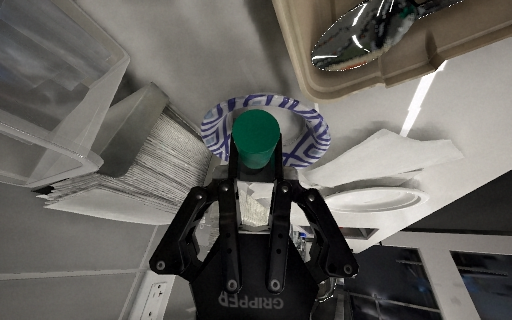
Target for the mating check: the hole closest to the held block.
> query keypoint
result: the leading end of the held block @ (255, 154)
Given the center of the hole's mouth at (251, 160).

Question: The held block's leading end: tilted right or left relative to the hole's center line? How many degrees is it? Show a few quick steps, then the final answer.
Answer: Leading end at (255, 154)
50 mm back along its center line: (256, 135)
If it were straight, that would be at (257, 135)
The difference has a component of 1.2 px left
At about 1.47 px/mm, that's 1.2 / 1.47 = 0.8 mm
Its back end leans asin(0.8 / 50) = 1° that way, so its leading end points right
Answer: right, 1 degree
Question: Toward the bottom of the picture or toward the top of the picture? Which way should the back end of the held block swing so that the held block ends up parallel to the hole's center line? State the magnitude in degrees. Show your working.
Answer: Leading end at (255, 154)
50 mm back along its center line: (256, 135)
If it were straight, that would be at (257, 135)
The difference has a component of 0.4 px toward the bottom of the picture
At about 1.39 px/mm, that's 0.4 / 1.39 = 0.3 mm
Its back end leans asin(0.3 / 50) = 0° that way
Answer: 0 degrees
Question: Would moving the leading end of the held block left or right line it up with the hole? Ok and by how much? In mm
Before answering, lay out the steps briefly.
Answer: Leading end at (255, 154), hole at (251, 160)
Gap along the axis ≈ 22.4 mm
Pushed straight in, it lands at (254, 159)
Its miss has a component of 3.4 px right
Scale that way ≈ 0.88 px/mm
Offset = 3.4 / 0.88 = 3.9 mm
Answer: left, 3.9 mm
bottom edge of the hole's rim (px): (251, 175)
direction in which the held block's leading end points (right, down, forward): [-0.02, 0.21, 0.98]
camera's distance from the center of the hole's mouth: 17.5 cm
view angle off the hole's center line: 12 degrees
